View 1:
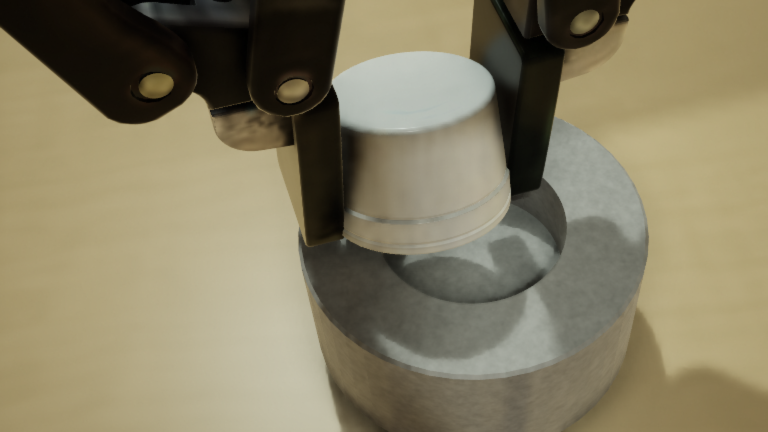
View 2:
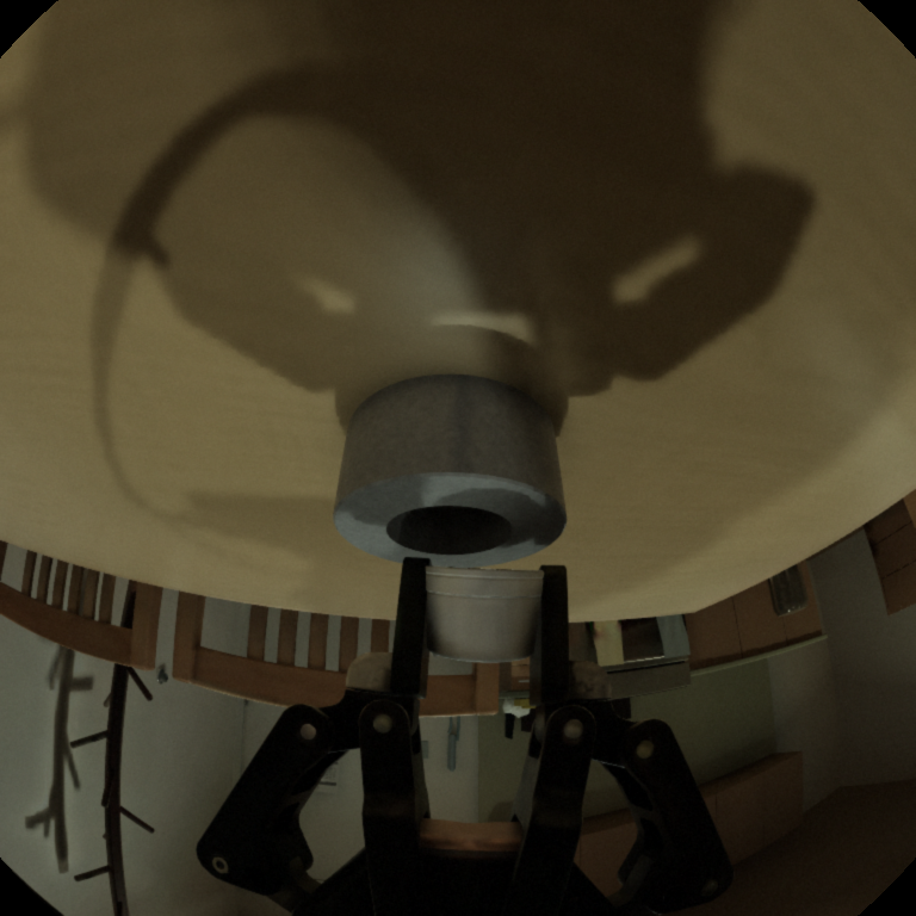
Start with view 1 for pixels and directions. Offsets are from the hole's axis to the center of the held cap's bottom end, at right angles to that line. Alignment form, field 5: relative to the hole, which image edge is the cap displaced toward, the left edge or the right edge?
Left edge
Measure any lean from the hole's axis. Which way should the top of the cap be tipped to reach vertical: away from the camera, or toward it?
toward
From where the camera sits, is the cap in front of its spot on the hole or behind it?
in front
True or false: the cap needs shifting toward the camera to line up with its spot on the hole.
False
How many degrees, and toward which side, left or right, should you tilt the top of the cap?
2 degrees, right
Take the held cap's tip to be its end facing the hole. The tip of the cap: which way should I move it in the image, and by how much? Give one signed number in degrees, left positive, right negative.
2°
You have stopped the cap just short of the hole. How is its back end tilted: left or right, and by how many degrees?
Left, 2°
